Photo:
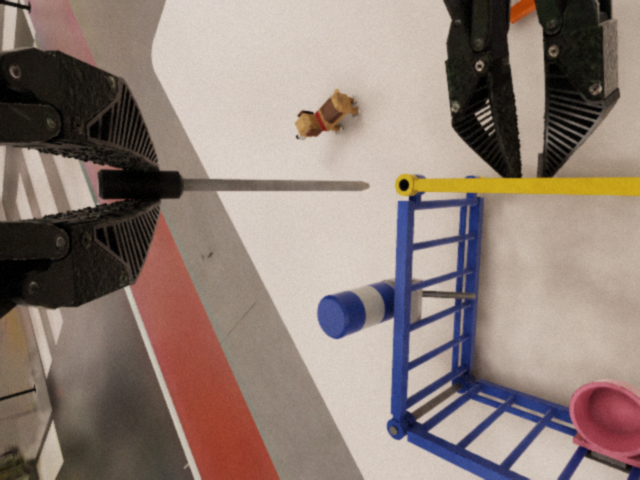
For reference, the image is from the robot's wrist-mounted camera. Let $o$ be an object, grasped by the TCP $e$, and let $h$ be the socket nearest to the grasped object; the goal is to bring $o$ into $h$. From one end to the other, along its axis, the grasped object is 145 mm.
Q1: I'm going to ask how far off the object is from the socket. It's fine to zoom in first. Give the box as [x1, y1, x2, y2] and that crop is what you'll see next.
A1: [310, 130, 430, 250]
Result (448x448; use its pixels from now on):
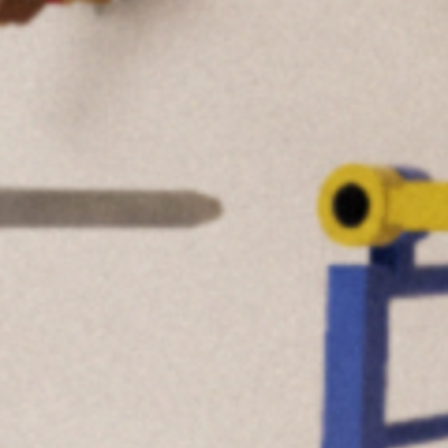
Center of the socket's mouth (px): (350,205)
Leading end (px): (216,209)
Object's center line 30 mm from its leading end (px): (57,208)
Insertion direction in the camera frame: [0.71, -0.09, 0.70]
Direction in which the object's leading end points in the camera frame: [0.86, -0.06, 0.51]
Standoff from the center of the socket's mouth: 25 mm
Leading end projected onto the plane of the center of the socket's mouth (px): (306,208)

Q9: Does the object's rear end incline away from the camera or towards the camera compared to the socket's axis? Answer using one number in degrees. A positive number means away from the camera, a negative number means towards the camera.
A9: 14

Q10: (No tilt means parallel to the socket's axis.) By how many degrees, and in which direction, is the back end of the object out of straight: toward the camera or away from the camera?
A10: 14°, away from the camera

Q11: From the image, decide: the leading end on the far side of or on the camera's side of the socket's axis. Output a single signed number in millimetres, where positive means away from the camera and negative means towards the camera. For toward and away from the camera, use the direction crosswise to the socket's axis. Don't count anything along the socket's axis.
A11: 9

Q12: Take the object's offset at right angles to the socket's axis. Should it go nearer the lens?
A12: Yes
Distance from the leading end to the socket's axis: 9 mm
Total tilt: 14°
